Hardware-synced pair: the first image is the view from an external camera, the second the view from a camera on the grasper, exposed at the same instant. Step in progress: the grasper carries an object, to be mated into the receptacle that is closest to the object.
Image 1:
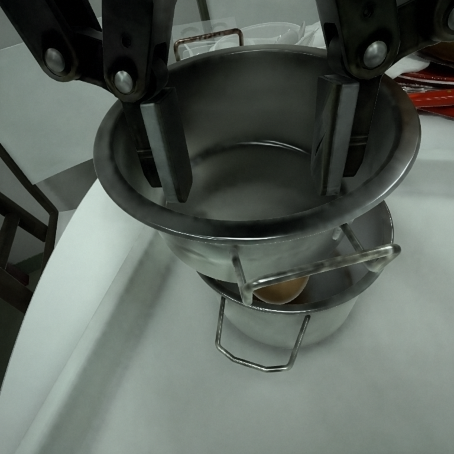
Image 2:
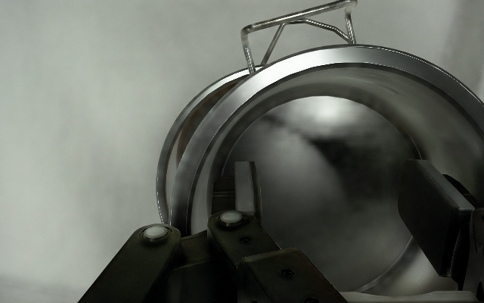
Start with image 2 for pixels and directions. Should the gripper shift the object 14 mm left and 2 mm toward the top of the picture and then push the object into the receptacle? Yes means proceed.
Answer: No. Tilt the object's rear end 3° right and 3° toward the bottom of the picture, pivoting on its leading end. Then make that move, and slide it straight in.
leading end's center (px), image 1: (250, 200)
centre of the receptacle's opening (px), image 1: (280, 215)
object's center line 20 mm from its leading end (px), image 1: (249, 168)
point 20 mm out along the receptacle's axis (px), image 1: (280, 184)
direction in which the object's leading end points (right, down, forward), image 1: [0.11, 0.58, 0.81]
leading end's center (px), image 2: (319, 197)
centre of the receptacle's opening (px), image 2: (279, 187)
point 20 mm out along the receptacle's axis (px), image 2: (288, 200)
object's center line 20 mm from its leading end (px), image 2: (330, 208)
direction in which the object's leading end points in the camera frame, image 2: [-0.02, -0.09, 1.00]
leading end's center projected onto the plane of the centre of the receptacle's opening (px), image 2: (313, 191)
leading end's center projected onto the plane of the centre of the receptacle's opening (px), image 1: (252, 214)

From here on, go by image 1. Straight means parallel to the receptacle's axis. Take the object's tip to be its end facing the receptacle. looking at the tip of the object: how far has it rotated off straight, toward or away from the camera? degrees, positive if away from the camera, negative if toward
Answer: +3°

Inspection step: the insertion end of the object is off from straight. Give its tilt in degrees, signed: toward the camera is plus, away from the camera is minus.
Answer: -3°
